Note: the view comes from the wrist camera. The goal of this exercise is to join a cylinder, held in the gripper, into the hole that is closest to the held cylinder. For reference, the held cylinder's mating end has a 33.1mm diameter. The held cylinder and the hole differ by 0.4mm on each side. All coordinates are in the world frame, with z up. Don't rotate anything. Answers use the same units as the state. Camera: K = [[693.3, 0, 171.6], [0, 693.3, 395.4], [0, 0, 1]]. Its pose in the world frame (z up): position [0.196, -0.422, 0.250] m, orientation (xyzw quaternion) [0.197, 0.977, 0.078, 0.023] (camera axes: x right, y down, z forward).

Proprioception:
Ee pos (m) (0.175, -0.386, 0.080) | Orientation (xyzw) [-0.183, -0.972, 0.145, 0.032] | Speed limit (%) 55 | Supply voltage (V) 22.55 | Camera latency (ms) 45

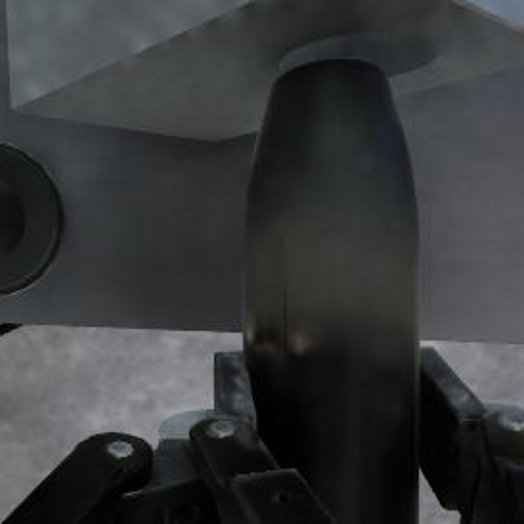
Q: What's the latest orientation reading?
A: [-0.183, -0.972, 0.145, 0.032]
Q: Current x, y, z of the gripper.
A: (0.175, -0.386, 0.080)
